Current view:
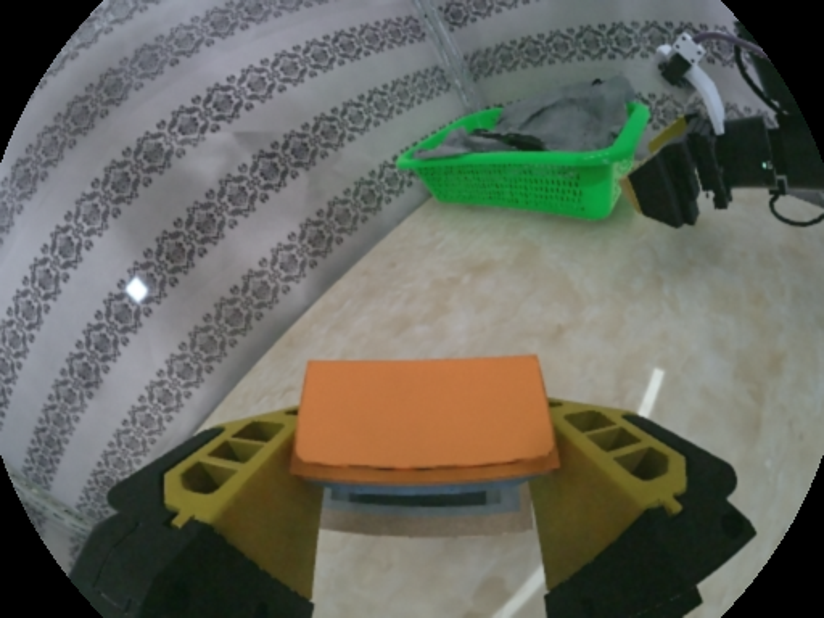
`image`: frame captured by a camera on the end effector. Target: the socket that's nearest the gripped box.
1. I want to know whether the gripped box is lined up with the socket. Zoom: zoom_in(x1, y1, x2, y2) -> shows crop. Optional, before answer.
zoom_in(190, 200, 570, 580)
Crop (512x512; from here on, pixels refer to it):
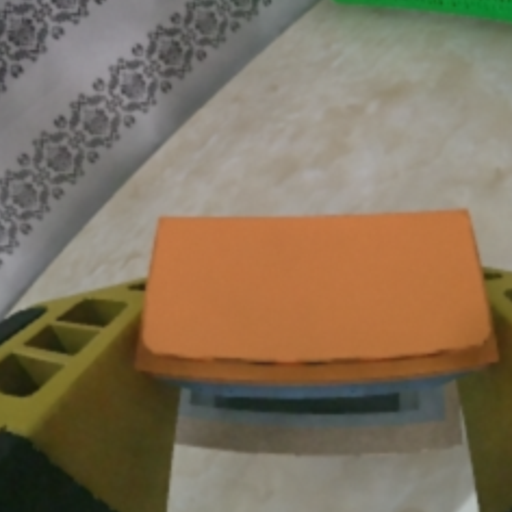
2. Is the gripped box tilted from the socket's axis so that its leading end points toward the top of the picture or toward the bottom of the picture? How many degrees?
Down, 1 deg
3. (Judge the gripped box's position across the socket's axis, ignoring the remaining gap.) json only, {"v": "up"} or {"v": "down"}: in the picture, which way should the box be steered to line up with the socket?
{"v": "down"}
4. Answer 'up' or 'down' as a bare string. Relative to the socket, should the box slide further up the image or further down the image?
down
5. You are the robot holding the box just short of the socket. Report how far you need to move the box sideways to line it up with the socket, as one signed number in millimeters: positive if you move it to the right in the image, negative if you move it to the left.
-3 mm
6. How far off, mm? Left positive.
-3 mm
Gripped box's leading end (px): [315, 344]
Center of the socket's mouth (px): [305, 356]
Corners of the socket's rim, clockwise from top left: [202, 296], [413, 298], [419, 410], [189, 404]
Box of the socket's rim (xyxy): [189, 296, 419, 410]
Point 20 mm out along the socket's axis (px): [303, 344]
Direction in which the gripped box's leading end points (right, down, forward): [0.04, 0.63, 0.78]
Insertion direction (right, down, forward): [0.04, 0.62, 0.78]
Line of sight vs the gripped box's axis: 11 deg
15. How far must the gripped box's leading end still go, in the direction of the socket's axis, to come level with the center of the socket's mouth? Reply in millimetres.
Can't tell exactly from nearly end-on: roughly 2 to 16 mm. A look from the side would help.
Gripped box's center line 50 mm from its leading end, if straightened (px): [315, 291]
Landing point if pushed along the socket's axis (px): [315, 348]
